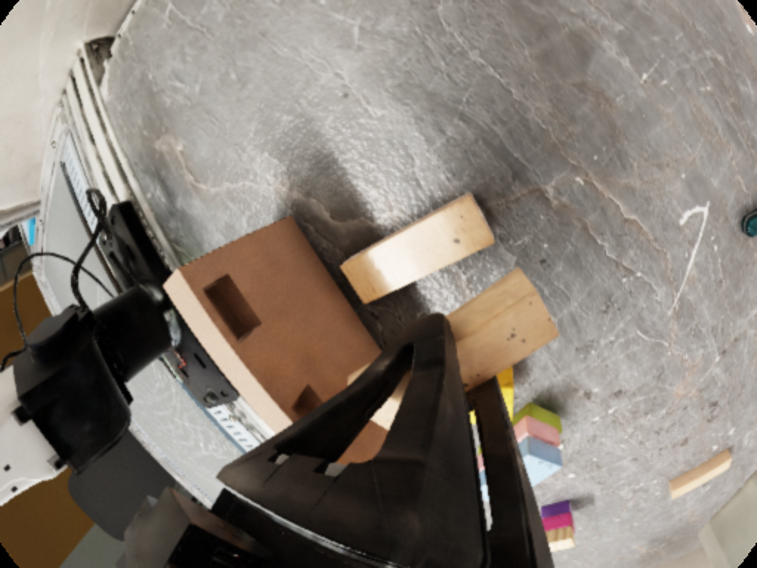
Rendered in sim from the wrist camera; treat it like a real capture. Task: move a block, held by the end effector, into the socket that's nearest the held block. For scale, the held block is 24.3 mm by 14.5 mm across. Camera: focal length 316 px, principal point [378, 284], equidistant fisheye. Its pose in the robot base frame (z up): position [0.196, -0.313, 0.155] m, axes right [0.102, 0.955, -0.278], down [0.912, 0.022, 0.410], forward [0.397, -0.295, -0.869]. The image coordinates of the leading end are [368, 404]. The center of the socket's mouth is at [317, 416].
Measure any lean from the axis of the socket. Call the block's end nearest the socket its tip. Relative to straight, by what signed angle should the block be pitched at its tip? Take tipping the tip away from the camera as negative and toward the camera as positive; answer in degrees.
-3°
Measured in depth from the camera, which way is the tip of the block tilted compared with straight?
Toward the camera
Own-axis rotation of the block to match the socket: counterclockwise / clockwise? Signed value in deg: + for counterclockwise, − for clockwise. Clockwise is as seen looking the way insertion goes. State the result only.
-16
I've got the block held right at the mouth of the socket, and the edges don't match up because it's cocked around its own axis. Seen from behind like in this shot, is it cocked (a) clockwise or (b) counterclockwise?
b
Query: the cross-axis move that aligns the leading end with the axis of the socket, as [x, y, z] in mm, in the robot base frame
[-0.7, -0.4, 1.4]
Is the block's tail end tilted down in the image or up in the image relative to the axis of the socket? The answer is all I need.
up
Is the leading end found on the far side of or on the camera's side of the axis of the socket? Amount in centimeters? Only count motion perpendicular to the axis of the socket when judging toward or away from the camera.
0.16 cm to the far side
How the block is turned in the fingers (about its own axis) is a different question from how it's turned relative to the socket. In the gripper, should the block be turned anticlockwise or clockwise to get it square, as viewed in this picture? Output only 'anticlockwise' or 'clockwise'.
clockwise
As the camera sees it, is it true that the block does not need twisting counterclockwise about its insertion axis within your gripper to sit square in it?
Yes
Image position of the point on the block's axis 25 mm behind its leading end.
[419, 376]
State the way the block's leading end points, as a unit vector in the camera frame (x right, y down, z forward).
[-0.77, 0.56, 0.32]
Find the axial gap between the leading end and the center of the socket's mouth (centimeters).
2.75
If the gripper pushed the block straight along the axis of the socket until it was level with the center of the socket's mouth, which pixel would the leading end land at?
[319, 415]
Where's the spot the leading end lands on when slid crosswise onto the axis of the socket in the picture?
[365, 405]
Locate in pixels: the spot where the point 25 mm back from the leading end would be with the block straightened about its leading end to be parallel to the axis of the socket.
[423, 389]
